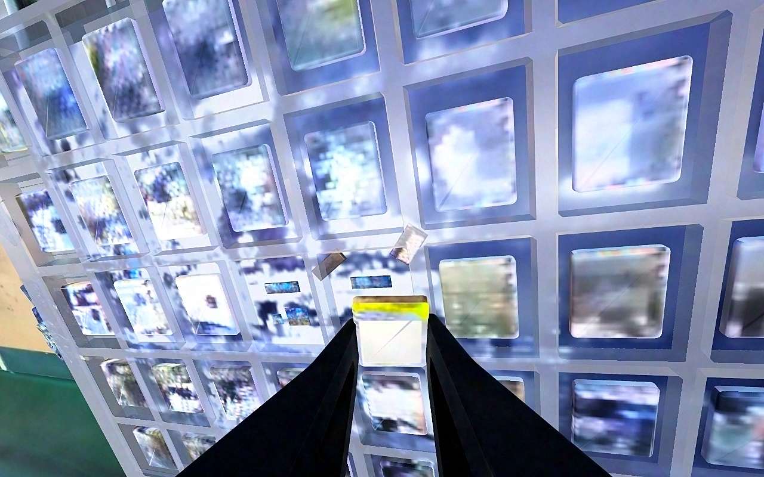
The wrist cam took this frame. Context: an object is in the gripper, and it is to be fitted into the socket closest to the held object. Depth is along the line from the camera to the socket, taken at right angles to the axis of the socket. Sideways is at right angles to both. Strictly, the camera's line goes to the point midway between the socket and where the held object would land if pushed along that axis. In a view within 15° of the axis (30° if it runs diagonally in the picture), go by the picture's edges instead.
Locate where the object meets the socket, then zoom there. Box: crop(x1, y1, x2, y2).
crop(270, 207, 540, 477)
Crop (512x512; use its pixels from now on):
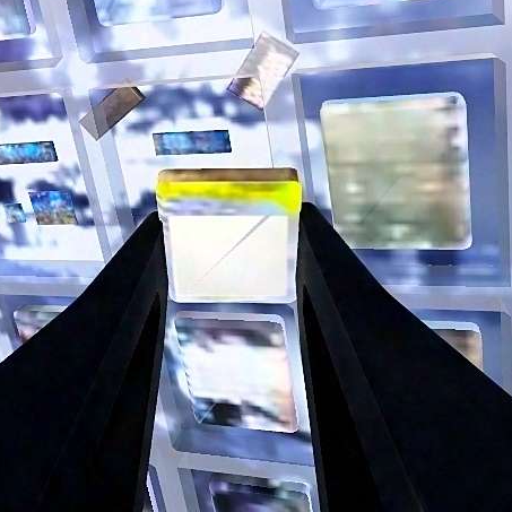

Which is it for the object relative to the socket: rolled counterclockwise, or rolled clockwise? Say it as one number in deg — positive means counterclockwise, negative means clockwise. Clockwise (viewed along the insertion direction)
-8

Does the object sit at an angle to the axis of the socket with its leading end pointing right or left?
left

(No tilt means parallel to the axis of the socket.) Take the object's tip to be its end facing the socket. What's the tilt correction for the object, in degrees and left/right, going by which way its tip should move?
14° right

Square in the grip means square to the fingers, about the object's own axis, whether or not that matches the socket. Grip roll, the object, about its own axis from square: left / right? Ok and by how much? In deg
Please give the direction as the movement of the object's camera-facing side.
left, 1°

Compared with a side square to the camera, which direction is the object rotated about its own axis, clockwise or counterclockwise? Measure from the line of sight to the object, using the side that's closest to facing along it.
counterclockwise

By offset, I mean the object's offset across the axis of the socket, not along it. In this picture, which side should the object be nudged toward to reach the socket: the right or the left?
It should be nudged toward the left.

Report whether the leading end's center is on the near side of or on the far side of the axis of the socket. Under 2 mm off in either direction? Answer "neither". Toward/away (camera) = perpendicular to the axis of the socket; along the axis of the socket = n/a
neither

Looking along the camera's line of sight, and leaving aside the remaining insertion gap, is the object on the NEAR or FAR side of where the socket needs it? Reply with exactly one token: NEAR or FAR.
FAR

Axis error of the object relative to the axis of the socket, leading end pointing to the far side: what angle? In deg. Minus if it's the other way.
-7
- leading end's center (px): (231, 228)
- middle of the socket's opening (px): (189, 187)
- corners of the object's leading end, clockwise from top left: (157, 166), (299, 164), (295, 283), (172, 283)
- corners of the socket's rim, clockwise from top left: (87, 89), (259, 76), (289, 282), (131, 278)
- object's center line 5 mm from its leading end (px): (230, 248)
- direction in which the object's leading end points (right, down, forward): [0.04, -0.49, 0.87]
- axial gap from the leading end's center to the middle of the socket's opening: 6 mm
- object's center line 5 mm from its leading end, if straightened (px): (225, 244)
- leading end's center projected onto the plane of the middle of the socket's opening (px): (236, 212)
